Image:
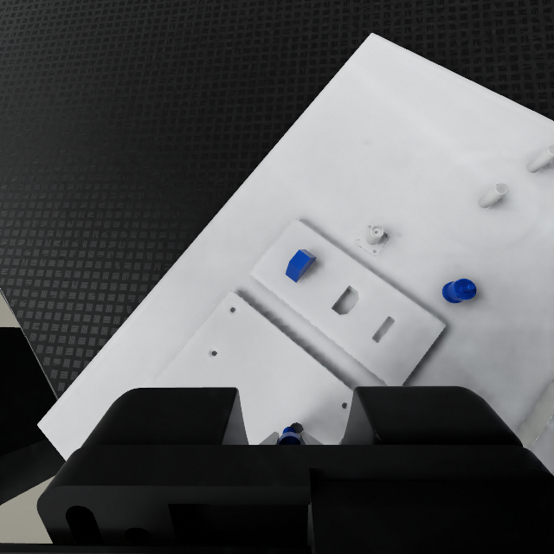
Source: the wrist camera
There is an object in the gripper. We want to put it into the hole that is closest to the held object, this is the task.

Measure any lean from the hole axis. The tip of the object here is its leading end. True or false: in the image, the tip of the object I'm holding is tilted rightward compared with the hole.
False
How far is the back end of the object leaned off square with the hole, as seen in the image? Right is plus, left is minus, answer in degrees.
4.9°
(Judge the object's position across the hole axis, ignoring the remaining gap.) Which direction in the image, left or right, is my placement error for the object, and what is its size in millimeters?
Left, 3.7 mm
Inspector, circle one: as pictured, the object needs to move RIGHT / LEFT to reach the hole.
Right
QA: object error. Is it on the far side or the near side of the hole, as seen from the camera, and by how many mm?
Far side, 1.2 mm
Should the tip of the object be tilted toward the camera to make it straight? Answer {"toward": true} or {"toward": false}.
{"toward": true}
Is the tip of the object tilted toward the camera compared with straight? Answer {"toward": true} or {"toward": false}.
{"toward": false}
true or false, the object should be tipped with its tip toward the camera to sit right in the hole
true
